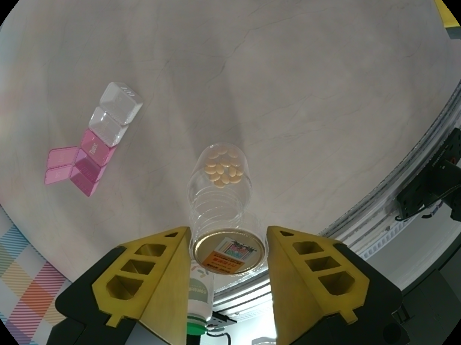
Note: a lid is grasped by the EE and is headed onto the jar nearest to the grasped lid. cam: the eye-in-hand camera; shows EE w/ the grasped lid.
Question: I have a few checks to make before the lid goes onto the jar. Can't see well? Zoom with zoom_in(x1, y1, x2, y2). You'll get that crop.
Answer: zoom_in(120, 130, 270, 280)
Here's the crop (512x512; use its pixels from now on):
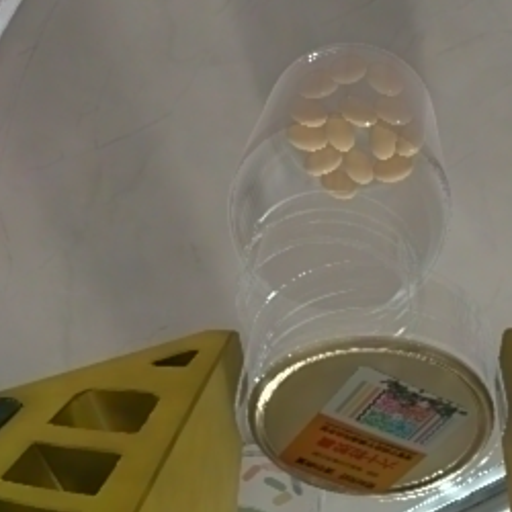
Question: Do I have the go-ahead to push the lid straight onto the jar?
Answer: No. Shift the lid 8 mm to the left and 3 mm away from the viewer. Then push it straight on.
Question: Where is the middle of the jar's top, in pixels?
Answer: [327, 312]
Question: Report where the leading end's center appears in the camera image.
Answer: [371, 358]
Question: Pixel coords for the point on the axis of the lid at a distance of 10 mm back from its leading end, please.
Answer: [371, 404]
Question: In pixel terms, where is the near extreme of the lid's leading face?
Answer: [382, 258]
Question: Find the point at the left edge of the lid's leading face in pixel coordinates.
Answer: [249, 348]
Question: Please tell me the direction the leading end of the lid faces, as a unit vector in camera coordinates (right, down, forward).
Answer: [0.01, -0.41, 0.91]
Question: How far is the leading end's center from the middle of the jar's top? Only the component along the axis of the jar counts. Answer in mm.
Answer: 14 mm
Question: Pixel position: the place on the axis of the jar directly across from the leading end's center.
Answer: [321, 367]
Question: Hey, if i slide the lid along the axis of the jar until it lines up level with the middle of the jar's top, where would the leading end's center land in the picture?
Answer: [373, 303]
